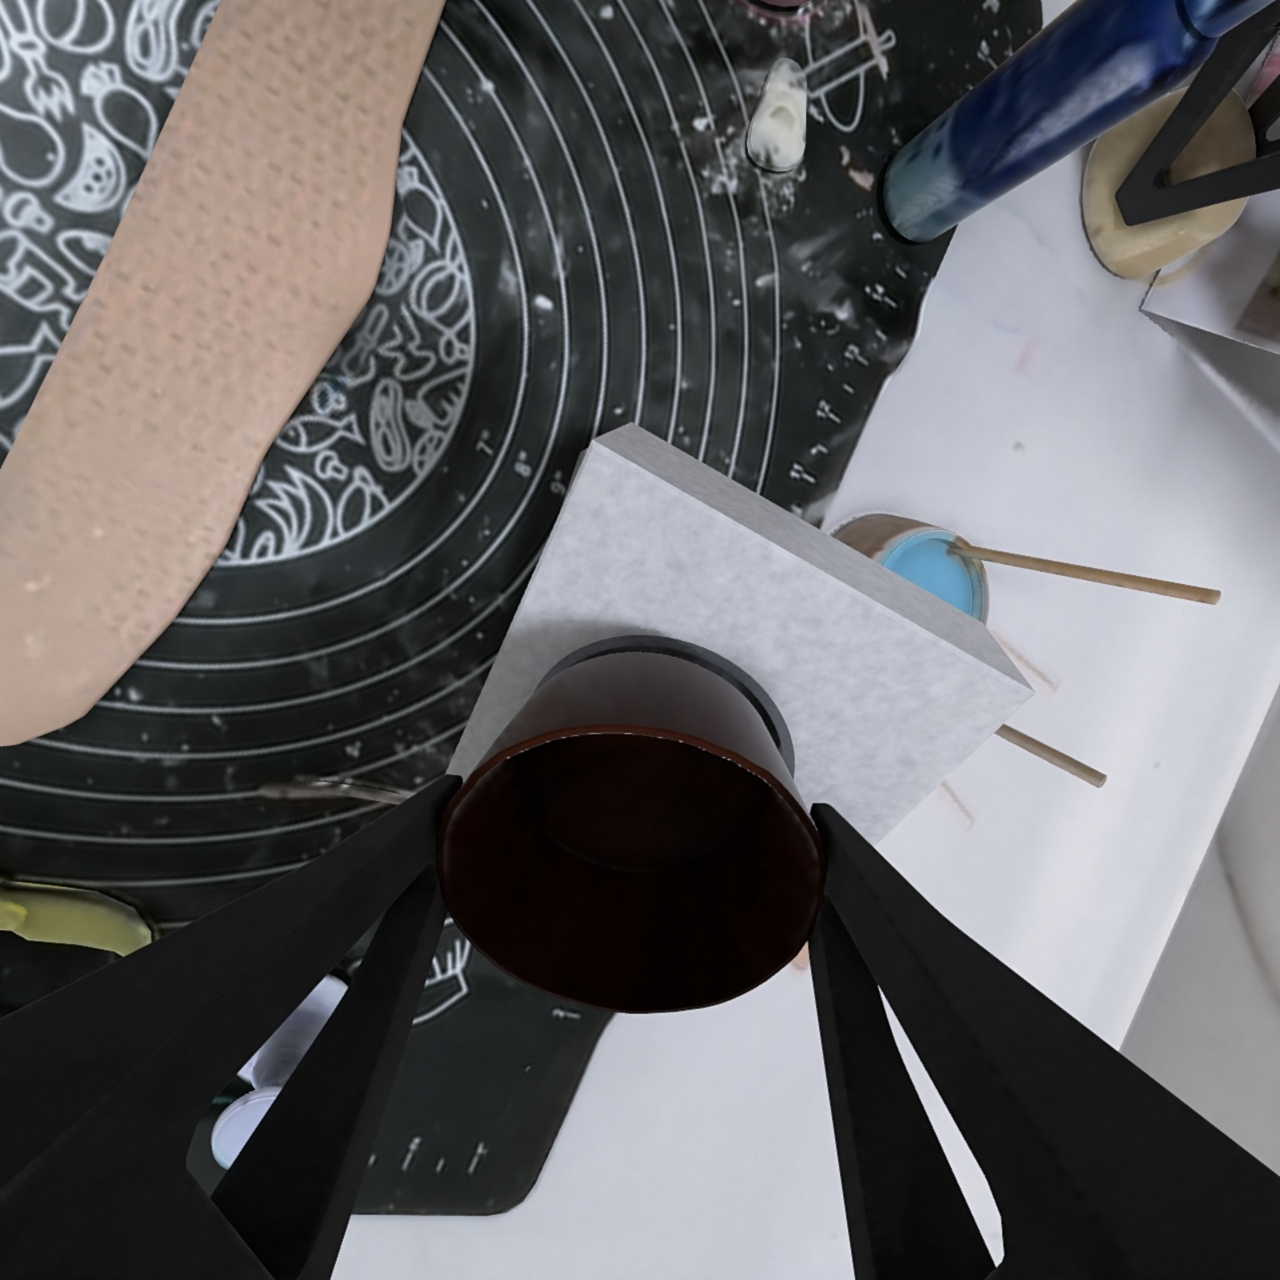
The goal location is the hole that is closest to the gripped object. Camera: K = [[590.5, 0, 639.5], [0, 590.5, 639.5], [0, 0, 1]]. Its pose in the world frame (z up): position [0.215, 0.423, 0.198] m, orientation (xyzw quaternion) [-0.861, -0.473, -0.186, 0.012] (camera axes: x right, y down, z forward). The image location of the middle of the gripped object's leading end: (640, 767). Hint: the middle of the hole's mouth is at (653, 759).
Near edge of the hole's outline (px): (688, 652)
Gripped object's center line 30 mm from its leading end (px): (628, 880)
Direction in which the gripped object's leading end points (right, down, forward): [0.07, -0.43, 0.90]
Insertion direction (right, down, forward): [0.21, -0.42, 0.88]
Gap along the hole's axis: 0.016 m
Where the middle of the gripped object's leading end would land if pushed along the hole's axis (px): (654, 725)
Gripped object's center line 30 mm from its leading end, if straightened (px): (603, 878)
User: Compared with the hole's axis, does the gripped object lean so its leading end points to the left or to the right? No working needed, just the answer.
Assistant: Left
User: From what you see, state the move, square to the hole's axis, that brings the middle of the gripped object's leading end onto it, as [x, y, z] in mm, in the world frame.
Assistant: [8.5, -4.2, -2.7]
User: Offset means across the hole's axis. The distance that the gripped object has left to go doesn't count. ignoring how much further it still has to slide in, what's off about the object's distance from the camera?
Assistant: it's too close
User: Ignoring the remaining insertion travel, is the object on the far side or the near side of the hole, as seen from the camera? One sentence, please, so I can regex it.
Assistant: It is on the near side.
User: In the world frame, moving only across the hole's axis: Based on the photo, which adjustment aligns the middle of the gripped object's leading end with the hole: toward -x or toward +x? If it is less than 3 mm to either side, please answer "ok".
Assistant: +x
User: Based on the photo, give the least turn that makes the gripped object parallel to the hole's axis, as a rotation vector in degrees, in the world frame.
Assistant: [7, -3, -2]
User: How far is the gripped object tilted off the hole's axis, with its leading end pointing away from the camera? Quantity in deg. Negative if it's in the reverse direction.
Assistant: 2
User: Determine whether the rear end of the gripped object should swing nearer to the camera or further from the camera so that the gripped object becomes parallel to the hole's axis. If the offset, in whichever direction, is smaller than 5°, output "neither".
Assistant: neither
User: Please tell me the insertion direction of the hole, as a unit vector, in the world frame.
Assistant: [0.03, 0.58, -0.82]
